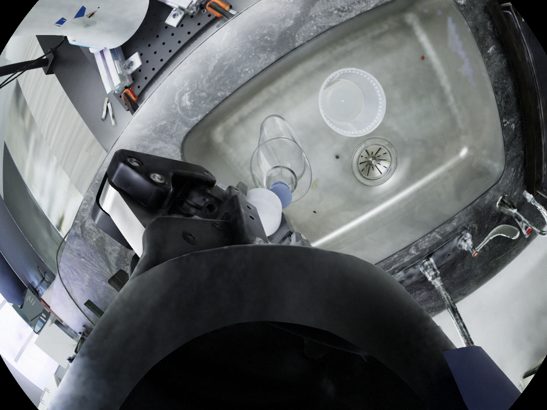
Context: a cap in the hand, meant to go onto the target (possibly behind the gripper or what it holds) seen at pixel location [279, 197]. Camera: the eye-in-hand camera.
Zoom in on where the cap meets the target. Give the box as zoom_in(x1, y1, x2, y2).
zoom_in(210, 140, 310, 240)
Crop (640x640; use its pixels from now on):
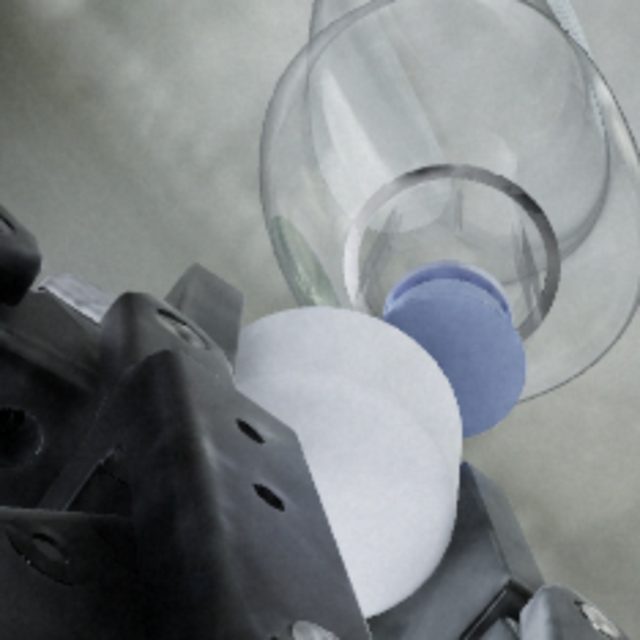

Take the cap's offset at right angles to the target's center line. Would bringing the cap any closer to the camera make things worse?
No

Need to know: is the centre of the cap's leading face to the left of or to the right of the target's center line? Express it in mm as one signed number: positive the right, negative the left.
-13

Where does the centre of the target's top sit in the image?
[444, 370]

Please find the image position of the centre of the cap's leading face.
[324, 432]

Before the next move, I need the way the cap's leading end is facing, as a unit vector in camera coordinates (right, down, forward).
[0.06, -0.46, 0.89]

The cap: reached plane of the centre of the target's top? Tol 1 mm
No

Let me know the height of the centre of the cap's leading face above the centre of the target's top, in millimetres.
15 mm

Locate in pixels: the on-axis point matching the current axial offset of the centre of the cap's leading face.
[440, 428]

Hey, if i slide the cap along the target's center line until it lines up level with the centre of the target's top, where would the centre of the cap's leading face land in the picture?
[337, 374]

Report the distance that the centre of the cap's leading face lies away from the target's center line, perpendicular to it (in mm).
14 mm
